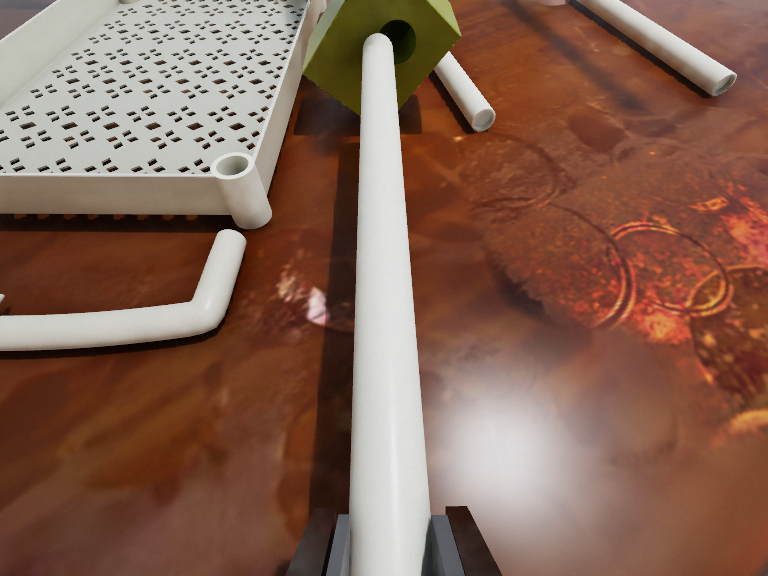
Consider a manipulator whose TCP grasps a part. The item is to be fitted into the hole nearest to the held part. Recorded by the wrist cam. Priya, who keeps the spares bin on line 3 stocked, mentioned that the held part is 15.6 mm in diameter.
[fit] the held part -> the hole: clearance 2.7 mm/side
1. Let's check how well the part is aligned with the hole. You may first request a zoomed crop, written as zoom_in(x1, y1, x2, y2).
zoom_in(330, 0, 460, 130)
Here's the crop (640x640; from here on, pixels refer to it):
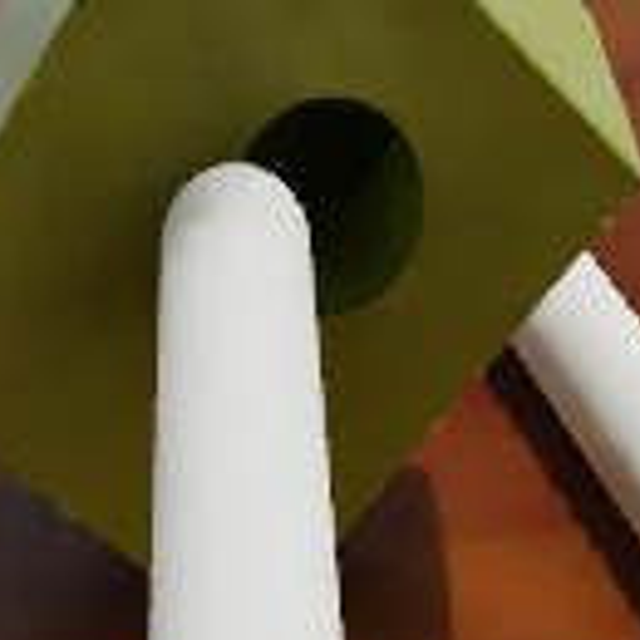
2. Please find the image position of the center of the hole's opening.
[327, 211]
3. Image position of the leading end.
[235, 248]
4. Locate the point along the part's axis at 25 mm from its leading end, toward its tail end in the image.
[238, 360]
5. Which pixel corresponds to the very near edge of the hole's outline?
[321, 96]
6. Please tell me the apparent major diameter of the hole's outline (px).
220
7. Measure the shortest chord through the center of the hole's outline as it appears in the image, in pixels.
193
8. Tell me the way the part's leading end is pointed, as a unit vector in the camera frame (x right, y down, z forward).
[-0.02, -0.82, 0.58]
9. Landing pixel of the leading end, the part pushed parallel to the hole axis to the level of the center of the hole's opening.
[234, 215]
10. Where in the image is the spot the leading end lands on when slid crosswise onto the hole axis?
[331, 244]
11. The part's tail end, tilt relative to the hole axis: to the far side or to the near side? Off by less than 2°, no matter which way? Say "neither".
neither
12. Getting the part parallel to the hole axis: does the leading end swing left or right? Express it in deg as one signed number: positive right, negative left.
0
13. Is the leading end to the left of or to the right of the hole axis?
left
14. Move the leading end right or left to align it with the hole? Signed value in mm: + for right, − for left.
10.1
